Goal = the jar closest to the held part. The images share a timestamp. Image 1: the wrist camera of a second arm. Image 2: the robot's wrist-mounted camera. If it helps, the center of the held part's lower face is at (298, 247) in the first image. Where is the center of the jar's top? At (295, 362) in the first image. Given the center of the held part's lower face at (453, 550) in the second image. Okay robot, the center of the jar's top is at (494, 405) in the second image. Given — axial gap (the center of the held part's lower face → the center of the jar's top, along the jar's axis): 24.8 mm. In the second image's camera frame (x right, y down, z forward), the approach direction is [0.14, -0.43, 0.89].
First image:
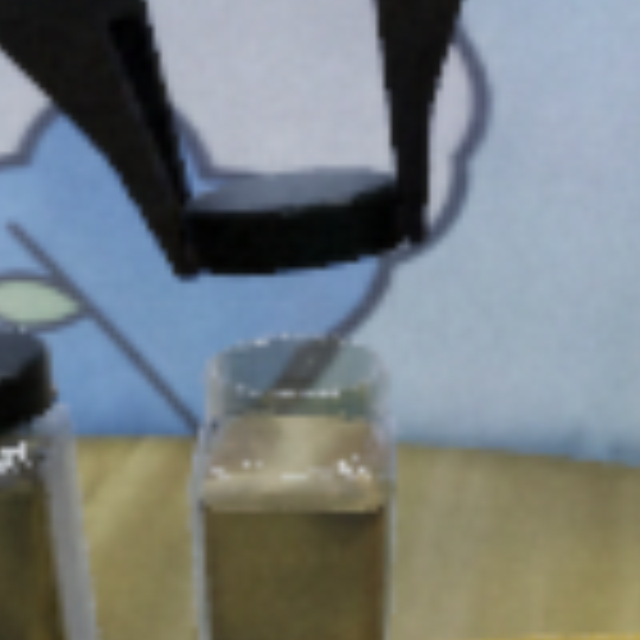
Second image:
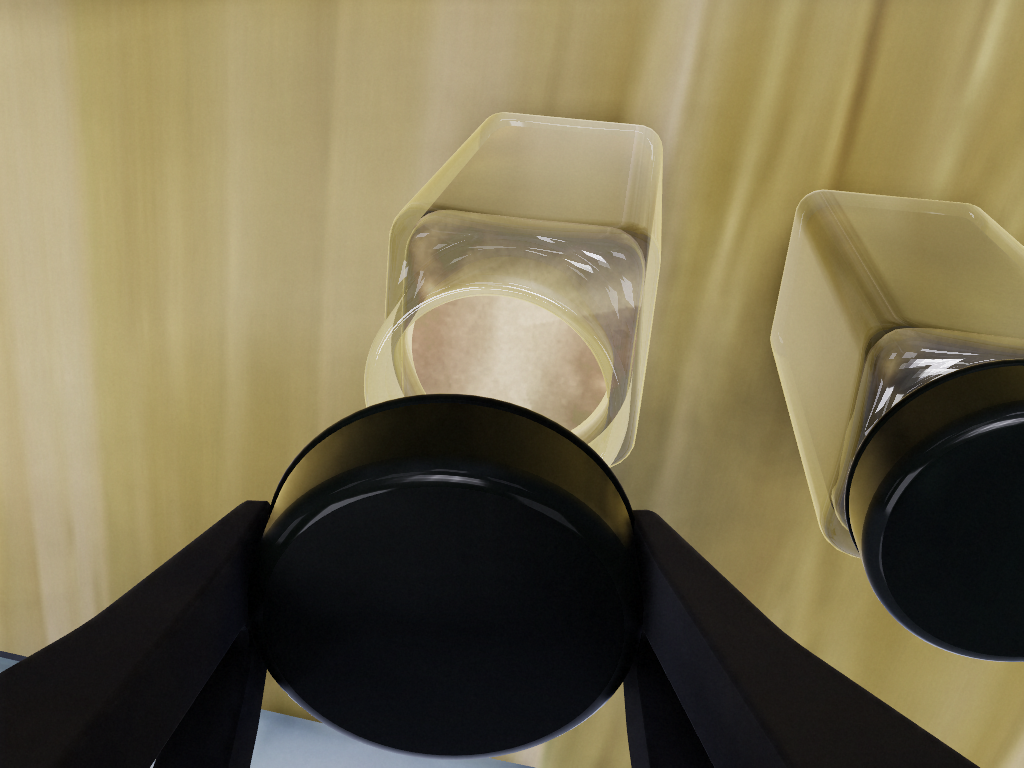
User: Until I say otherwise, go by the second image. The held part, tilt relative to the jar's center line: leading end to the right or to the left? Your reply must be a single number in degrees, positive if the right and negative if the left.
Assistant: -7.7

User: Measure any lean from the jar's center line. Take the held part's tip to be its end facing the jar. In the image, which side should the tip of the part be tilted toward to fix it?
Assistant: Right

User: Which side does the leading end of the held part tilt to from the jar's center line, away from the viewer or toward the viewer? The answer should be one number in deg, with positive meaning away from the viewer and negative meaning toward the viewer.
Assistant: -1.3

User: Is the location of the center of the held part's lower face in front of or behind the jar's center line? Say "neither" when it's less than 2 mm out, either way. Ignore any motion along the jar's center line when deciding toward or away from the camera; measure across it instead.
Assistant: Behind

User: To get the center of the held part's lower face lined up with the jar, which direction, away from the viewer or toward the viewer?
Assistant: Toward
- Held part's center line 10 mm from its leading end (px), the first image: (292, 203)
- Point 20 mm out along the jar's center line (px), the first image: (293, 277)
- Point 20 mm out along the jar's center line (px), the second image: (468, 481)
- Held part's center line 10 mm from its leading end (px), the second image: (446, 609)
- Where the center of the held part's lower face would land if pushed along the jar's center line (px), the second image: (487, 447)
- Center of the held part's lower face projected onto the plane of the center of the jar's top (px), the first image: (300, 351)
